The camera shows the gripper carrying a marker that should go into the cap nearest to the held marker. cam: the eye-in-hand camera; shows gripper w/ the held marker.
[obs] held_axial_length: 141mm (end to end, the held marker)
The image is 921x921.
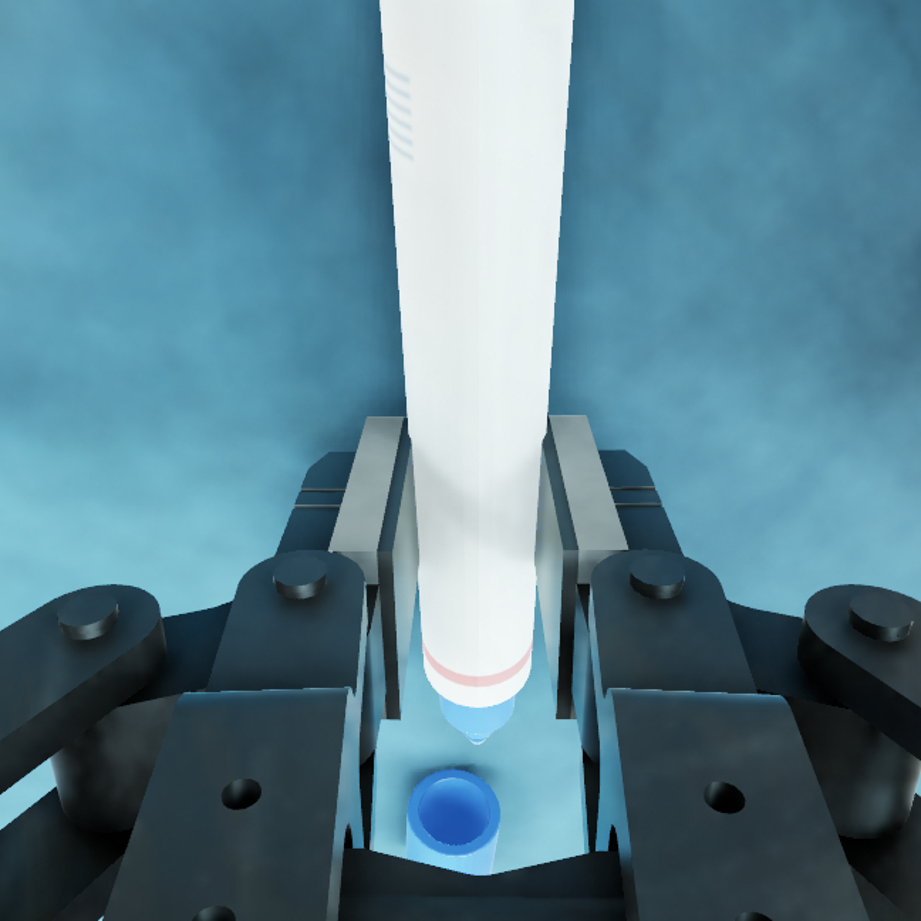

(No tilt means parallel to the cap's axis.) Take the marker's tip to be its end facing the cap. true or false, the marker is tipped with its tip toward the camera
false

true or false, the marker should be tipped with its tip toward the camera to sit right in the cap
true

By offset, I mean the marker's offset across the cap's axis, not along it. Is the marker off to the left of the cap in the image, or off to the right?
It's off to the right.

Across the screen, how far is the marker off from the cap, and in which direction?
2.9 mm to the right

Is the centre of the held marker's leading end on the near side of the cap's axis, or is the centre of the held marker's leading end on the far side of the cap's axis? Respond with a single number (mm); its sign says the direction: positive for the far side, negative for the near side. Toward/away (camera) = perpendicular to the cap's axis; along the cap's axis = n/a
0.4

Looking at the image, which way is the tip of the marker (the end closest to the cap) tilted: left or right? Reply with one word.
right

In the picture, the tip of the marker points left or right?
right
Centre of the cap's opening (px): (454, 810)
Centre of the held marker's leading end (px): (477, 741)
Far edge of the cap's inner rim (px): (458, 779)
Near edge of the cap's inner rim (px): (450, 843)
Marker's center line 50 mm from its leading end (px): (477, 565)
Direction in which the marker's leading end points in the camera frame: [0.03, 0.75, 0.66]
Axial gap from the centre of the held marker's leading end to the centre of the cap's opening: 23.9 mm
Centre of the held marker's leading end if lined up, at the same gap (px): (461, 740)
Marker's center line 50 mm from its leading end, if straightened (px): (501, 548)
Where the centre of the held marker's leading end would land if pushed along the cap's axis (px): (468, 810)
